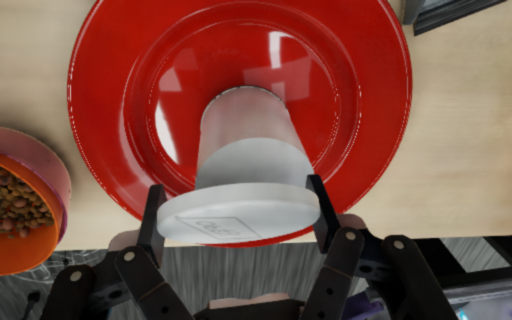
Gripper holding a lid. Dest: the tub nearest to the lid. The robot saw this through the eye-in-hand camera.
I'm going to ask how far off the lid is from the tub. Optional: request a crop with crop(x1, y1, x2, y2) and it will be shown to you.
crop(70, 30, 350, 310)
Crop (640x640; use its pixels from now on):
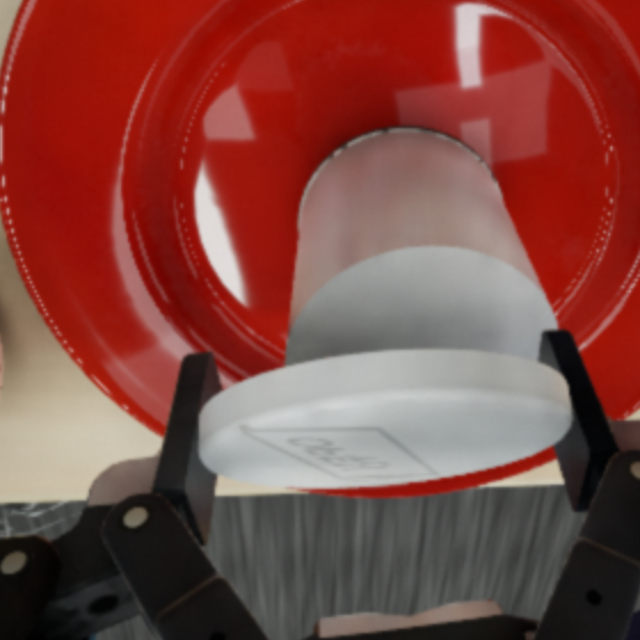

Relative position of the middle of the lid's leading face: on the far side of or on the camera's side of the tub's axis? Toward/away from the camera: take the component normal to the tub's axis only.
Camera's side

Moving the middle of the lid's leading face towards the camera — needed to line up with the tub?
No

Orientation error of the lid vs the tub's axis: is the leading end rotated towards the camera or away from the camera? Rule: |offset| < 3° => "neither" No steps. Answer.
Towards

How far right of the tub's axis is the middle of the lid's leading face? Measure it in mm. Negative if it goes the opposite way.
-10.4

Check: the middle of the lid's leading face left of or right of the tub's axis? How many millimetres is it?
10.4 mm left

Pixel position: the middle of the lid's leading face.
(387, 412)

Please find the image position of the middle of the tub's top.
(425, 366)

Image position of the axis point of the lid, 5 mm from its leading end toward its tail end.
(389, 435)

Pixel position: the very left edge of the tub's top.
(286, 385)

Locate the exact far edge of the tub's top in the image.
(436, 463)

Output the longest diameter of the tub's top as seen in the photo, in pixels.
279

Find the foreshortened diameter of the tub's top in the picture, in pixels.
216

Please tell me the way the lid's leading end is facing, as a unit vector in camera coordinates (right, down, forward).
[-0.10, -0.90, 0.42]

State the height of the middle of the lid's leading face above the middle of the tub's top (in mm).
29.1

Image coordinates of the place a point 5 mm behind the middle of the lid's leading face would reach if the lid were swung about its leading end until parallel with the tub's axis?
(389, 428)

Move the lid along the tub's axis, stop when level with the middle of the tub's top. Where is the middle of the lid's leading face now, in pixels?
(380, 335)
